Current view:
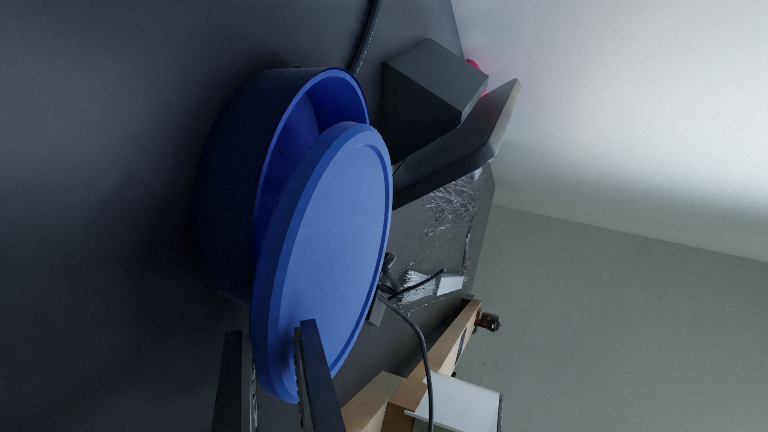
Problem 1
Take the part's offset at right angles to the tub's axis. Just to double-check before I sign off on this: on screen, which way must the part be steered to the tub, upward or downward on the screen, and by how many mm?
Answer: Upward, 20.9 mm
